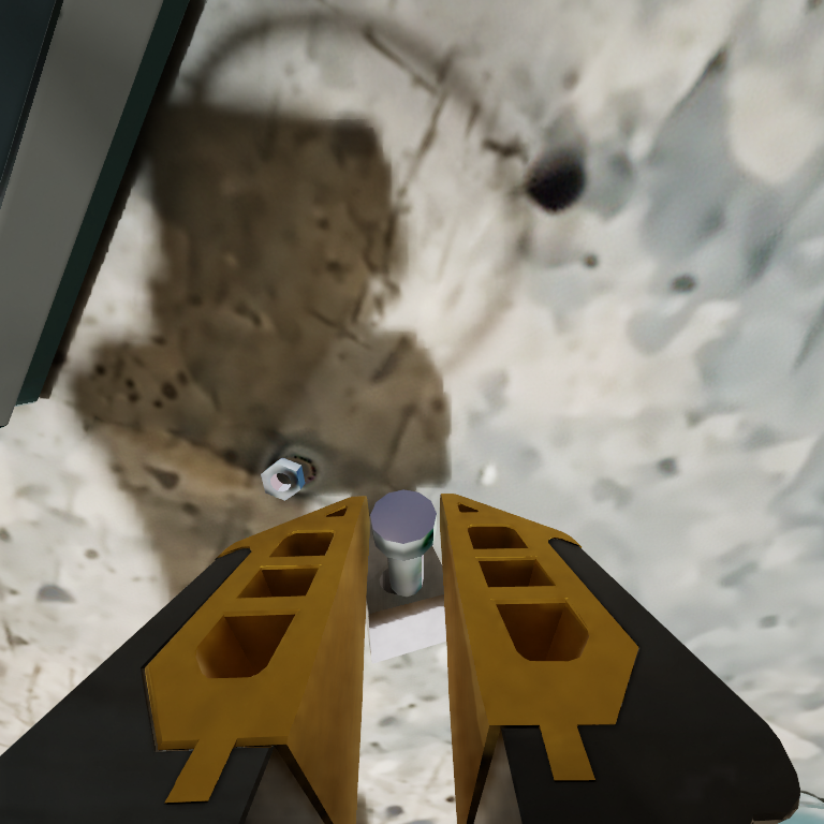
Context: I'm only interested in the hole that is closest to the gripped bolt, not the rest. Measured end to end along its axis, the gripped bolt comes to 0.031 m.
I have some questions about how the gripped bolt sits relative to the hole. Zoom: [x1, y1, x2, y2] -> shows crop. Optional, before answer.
[260, 450, 460, 650]
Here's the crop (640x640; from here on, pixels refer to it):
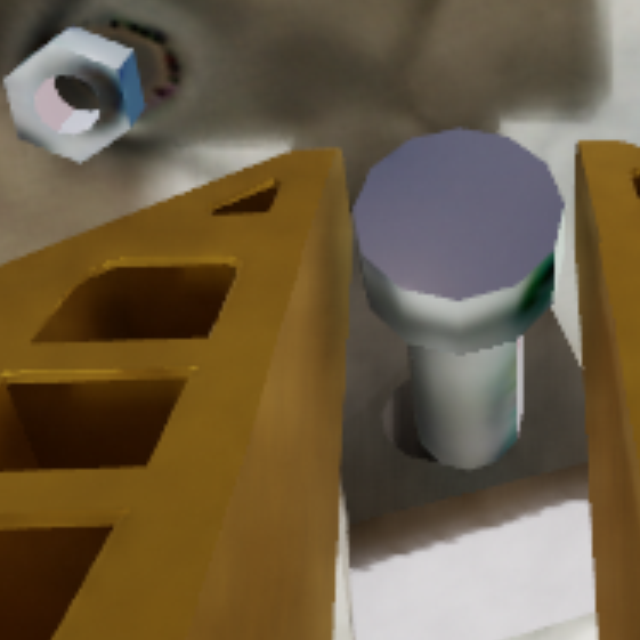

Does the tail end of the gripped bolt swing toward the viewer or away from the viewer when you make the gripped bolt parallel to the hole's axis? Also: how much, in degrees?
16° away

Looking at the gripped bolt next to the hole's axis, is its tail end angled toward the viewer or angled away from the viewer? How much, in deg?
16° toward

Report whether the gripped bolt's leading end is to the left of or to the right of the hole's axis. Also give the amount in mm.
2.9 mm right

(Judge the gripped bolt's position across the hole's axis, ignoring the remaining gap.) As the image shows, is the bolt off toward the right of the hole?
Yes

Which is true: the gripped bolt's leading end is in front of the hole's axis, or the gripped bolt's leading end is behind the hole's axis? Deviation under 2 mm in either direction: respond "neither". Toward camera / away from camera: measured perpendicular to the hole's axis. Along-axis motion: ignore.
In front
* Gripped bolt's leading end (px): (468, 413)
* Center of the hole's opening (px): (440, 412)
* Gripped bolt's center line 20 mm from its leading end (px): (462, 288)
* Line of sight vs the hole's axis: 46°
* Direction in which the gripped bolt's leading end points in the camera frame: [0.02, 0.85, 0.52]
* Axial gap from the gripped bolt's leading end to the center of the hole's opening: 5.0 mm
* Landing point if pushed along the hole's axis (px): (469, 453)
